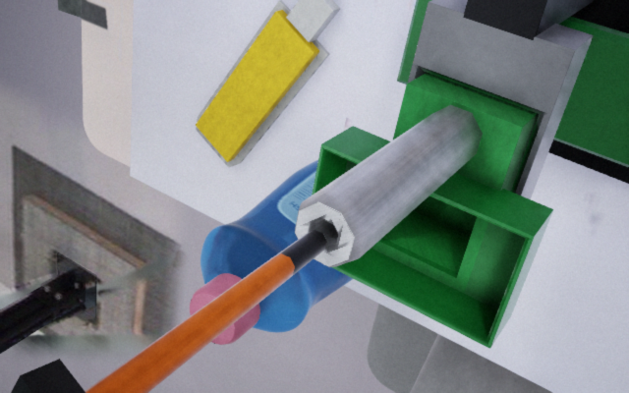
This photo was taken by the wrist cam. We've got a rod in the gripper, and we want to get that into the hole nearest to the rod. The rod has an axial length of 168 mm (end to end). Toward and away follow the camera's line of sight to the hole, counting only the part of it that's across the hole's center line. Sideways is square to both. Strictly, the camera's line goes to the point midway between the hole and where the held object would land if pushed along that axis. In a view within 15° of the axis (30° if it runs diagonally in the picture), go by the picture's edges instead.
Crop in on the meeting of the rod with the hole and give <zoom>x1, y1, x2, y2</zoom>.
<zoom>280, 200, 380, 300</zoom>
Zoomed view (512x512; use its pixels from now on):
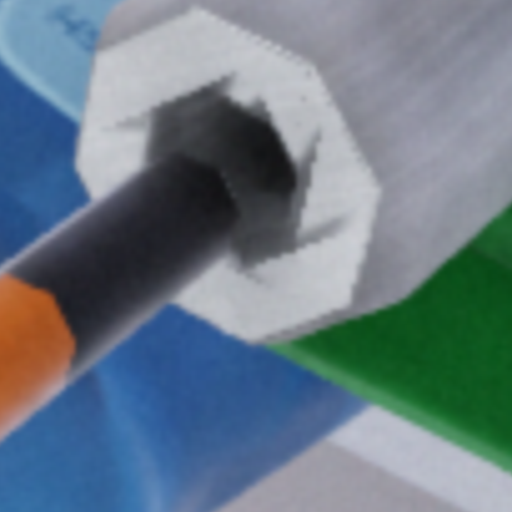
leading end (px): (200, 197)
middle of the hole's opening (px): (221, 179)
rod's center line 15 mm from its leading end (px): (104, 271)
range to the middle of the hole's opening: 22.8 cm
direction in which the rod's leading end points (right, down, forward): [0.38, -0.23, 0.90]
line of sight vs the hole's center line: 40.8°
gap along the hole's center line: 2 mm
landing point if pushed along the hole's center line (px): (220, 181)
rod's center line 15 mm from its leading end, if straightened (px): (67, 302)
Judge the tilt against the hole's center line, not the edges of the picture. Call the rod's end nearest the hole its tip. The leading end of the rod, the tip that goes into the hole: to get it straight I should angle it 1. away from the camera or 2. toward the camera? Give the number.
2
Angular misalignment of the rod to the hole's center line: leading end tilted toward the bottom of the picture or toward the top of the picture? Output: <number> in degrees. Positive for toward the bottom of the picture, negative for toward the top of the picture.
0.3
